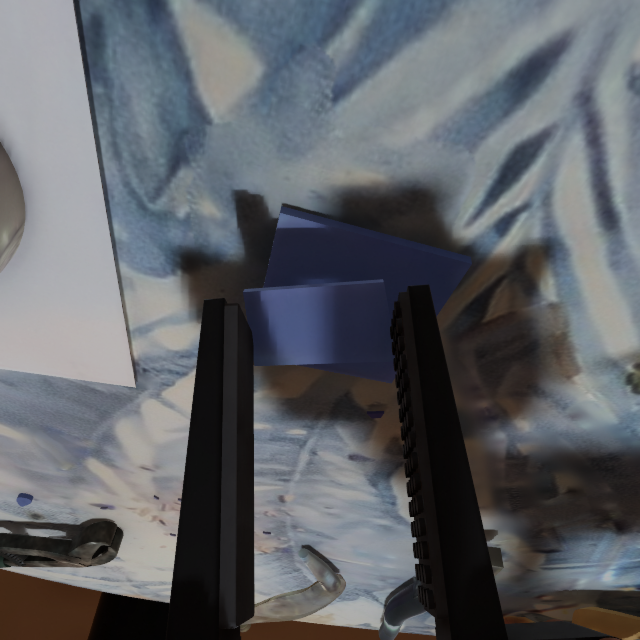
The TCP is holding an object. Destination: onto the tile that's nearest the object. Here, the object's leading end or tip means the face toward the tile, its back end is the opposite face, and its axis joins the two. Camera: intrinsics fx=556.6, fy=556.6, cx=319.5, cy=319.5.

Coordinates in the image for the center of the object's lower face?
[321, 323]
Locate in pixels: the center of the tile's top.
[348, 312]
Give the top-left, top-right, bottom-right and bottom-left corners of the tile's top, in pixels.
[279, 212], [475, 258], [397, 385], [246, 355]
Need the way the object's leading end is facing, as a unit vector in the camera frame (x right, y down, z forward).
[0.01, -0.30, 0.95]
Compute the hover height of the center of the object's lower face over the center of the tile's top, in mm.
25.1 mm
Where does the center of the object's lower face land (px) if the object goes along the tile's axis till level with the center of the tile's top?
[327, 256]
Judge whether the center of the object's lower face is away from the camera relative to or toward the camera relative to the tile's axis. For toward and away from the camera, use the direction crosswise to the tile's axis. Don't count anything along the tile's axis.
toward
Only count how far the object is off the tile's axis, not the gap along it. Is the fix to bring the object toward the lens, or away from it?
Away from the lens, 22.6 mm.
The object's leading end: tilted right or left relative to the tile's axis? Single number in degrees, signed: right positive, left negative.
-2
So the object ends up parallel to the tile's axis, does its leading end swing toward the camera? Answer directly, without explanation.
yes
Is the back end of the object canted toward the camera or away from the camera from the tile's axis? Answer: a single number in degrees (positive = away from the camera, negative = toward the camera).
-31
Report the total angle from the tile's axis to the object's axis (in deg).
31°
